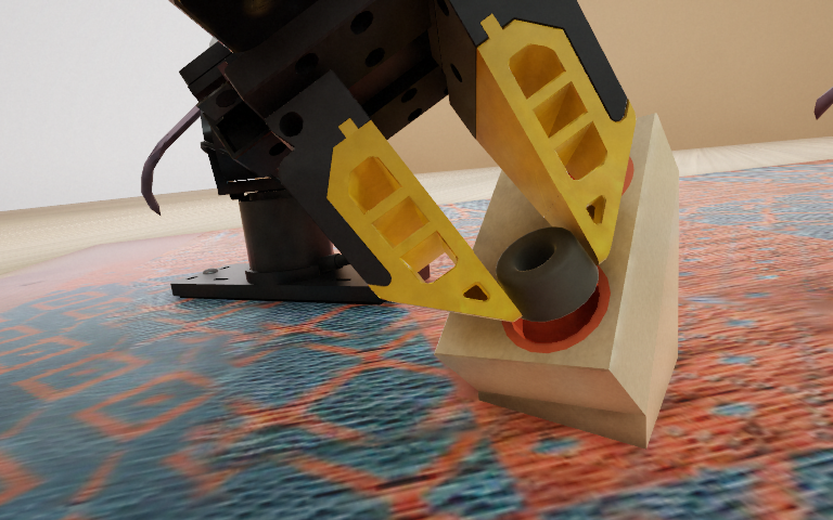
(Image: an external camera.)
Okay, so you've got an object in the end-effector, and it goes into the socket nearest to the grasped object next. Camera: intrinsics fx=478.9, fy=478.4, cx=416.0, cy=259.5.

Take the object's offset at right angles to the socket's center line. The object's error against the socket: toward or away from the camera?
Toward
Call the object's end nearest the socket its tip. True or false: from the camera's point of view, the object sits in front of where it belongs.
True
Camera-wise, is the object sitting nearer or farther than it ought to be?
nearer
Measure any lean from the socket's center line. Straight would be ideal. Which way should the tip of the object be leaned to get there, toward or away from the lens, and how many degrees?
Away from the lens, 11.2°
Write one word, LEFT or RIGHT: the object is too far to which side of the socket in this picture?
RIGHT
